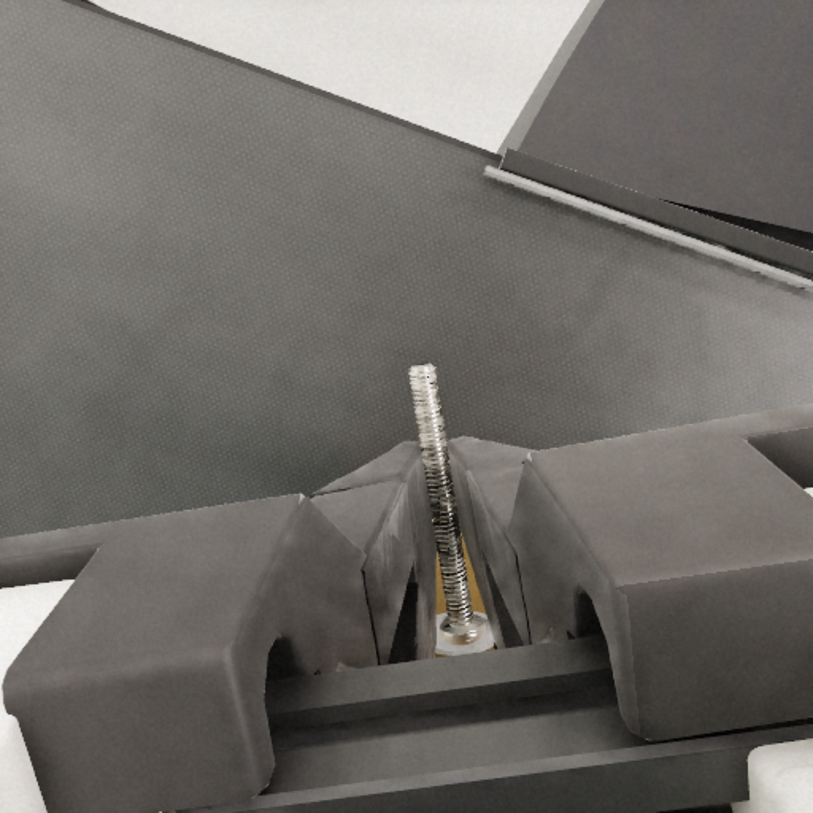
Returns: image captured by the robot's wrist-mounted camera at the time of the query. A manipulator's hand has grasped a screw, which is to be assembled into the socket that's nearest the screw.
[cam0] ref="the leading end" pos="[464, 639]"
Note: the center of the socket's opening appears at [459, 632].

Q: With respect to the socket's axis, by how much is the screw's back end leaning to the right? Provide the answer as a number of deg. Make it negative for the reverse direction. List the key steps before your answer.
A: Leading end at [464, 639]
30 mm back along its center line: [434, 448]
If it were straight, that would be at [450, 451]
The difference has a component of 15.4 px to the left
At about 6.9 px/mm, that's 15.4 / 6.9 = 2.2 mm
Its back end leans asin(2.2 / 30) = 4° that way, so its leading end points to the right
So: -4
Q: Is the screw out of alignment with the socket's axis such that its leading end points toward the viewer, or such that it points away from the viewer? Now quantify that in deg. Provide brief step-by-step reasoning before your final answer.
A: If it were straight, the screw would be seen about 60° from end-on
It's seen about 65° from end-on
Its back end leans 65 - 60 = 5° away from the viewer, so its leading end points toward the viewer
So: toward, 5°
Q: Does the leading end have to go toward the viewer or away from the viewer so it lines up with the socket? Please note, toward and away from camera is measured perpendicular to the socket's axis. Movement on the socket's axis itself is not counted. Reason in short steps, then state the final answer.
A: Leading end at [464, 639], socket at [459, 632]
Gap along the axis ≈ 1.8 mm
Pushed straight in, it lands at [465, 650]
Its miss has a component of 18.6 px toward the viewer
Scale that way ≈ 3.31 px/mm
Offset = 18.6 / 3.31 = 5.6 mm
So: away
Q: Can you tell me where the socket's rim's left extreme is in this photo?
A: [423, 634]
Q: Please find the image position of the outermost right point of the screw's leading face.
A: [486, 636]
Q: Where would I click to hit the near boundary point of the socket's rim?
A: [460, 651]
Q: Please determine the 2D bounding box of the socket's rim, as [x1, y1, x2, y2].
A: [423, 614, 496, 651]
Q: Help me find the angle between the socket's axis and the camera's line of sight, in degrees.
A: 61°
